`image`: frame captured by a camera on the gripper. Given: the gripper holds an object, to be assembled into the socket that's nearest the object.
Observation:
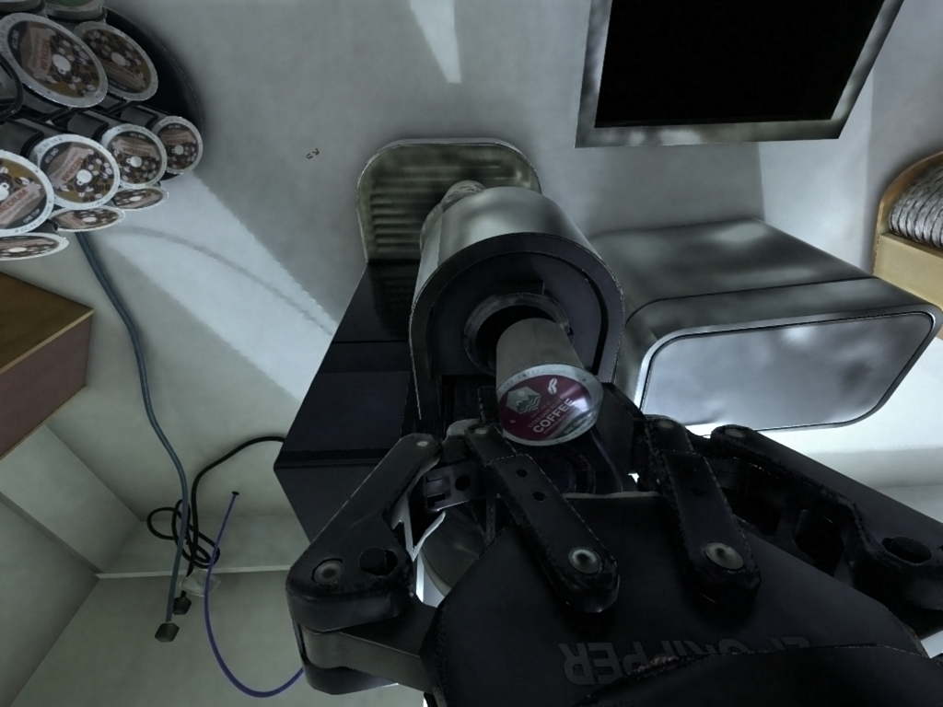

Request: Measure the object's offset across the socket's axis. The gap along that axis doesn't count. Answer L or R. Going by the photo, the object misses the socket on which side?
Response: R
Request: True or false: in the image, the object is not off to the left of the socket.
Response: True
